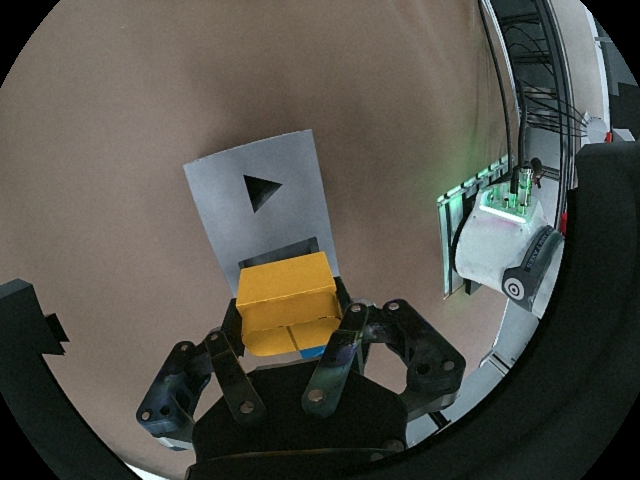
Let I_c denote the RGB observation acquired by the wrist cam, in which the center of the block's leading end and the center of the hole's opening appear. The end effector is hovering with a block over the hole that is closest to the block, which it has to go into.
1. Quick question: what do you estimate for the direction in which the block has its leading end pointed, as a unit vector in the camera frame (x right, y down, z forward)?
[-0.16, -0.52, 0.84]

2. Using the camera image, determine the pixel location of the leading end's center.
[286, 276]

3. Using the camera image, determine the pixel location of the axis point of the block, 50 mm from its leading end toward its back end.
[292, 329]

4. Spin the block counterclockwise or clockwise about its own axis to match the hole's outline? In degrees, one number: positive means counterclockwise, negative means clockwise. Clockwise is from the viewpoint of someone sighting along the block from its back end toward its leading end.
0

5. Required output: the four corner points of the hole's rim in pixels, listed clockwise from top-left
[237, 262], [316, 236], [323, 270], [251, 296]

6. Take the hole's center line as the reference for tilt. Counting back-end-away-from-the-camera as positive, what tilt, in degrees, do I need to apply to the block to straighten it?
-6 degrees

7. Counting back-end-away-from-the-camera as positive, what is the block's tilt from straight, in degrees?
6 degrees

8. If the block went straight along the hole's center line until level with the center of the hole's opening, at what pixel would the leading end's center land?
[282, 266]

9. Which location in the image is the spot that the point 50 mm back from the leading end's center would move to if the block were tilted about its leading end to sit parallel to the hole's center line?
[306, 319]

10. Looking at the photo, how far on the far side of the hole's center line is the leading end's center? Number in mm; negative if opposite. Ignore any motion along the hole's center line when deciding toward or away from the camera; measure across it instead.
-1

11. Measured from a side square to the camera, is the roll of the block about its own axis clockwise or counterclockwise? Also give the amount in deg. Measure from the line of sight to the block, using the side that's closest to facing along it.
Counterclockwise, 10°

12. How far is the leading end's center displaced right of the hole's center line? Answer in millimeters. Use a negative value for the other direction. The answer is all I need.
0

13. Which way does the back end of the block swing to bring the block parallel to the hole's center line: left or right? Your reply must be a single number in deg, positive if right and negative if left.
12

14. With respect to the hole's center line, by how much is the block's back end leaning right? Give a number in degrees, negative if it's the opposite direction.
-12

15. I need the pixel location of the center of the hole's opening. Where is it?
[282, 267]
